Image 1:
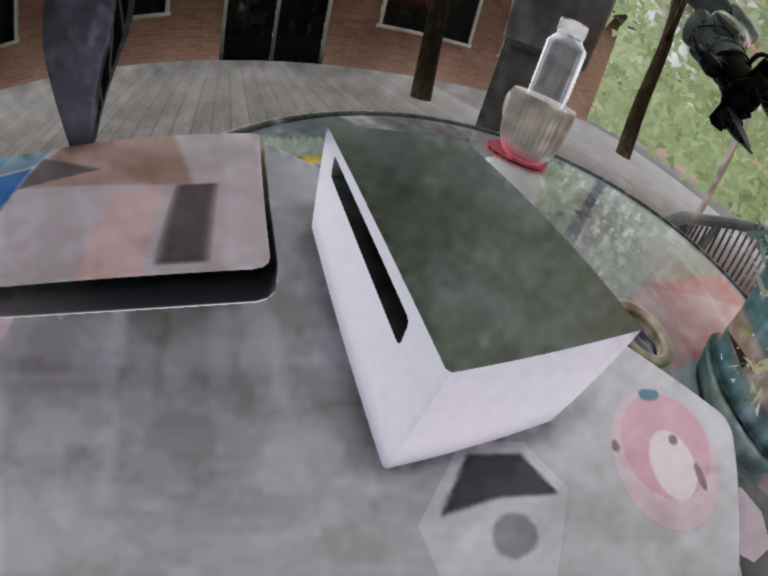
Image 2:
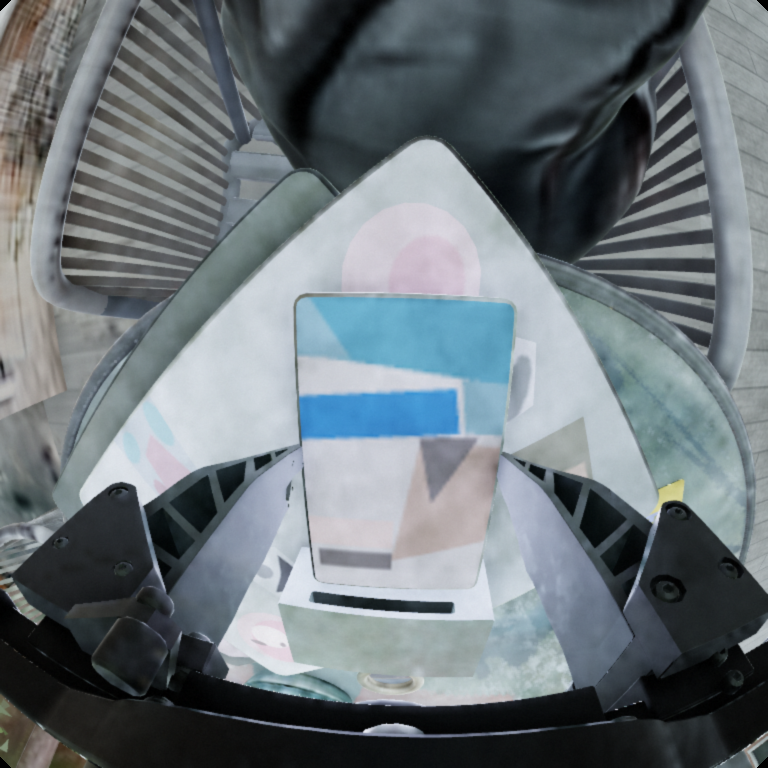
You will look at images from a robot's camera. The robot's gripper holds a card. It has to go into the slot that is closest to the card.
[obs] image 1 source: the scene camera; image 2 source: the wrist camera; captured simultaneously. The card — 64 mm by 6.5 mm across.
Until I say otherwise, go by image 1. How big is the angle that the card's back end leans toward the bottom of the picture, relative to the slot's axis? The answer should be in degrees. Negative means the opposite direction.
1

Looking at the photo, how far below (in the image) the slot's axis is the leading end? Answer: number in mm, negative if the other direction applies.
-7.8

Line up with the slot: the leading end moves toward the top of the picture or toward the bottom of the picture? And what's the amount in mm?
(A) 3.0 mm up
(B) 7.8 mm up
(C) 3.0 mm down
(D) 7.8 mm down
D

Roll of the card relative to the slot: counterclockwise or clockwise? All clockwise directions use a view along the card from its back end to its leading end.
Counterclockwise
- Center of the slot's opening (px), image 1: (358, 226)
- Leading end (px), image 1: (267, 191)
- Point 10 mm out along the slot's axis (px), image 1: (316, 226)
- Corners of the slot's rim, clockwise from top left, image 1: (334, 155), (409, 321), (398, 346), (330, 176)
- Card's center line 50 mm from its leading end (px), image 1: (61, 205)
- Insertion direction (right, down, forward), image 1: [0.93, -0.04, 0.37]
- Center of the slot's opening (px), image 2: (381, 604)
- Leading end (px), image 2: (394, 584)
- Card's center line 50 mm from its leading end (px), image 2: (399, 477)
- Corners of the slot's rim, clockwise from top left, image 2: (311, 590), (454, 602), (455, 613), (308, 601)
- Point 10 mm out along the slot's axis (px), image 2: (381, 590)
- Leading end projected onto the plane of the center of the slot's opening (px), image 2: (392, 615)
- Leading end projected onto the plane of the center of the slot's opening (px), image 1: (357, 193)
